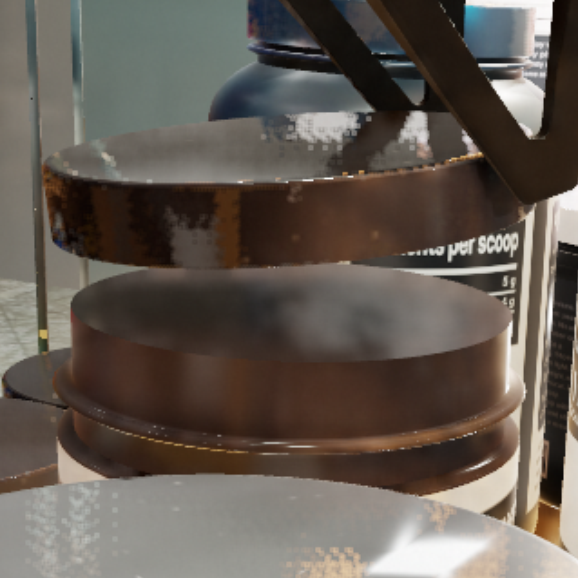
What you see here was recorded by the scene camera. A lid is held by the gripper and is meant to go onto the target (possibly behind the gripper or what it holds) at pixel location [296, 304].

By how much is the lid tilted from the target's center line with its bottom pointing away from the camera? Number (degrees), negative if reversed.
1
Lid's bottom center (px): [299, 215]
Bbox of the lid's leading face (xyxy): [52, 175, 534, 269]
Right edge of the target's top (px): [511, 310]
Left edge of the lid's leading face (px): [55, 232]
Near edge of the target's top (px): [295, 362]
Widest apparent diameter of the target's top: 441 px
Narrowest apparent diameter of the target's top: 101 px
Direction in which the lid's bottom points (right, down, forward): [0.04, 0.95, 0.32]
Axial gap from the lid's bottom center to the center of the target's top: 23.7 mm
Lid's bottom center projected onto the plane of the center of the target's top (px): [297, 304]
